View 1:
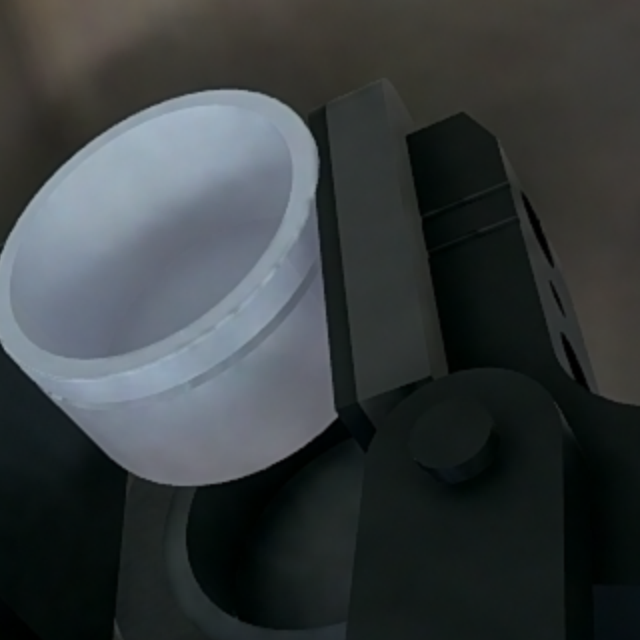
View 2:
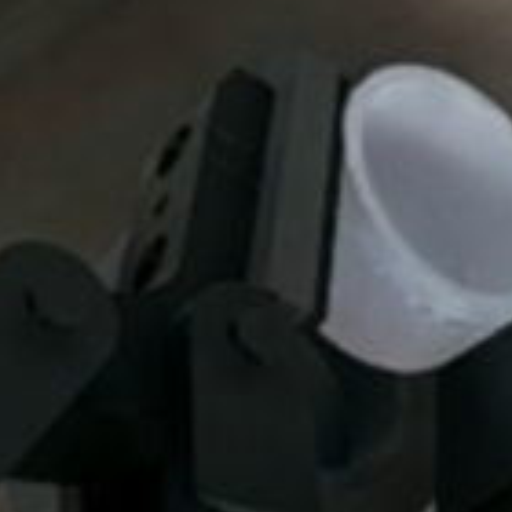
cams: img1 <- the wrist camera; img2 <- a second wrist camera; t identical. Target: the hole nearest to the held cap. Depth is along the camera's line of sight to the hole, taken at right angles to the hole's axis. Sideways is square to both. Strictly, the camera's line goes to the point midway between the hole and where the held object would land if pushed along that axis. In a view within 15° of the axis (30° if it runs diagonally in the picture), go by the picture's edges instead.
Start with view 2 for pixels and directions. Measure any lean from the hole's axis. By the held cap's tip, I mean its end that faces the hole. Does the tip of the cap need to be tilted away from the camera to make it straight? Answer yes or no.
no
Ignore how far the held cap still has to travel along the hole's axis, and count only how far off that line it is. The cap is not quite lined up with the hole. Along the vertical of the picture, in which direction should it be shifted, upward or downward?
Downward
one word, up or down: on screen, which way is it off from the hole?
up
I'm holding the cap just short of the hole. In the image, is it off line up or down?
up
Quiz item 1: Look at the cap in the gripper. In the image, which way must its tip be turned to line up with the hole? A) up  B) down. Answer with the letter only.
B
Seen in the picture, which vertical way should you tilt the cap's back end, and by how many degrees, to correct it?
Up, 4°
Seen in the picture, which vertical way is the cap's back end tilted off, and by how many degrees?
Down, 4°
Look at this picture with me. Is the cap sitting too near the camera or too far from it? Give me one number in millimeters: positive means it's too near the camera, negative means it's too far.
-2.1 mm
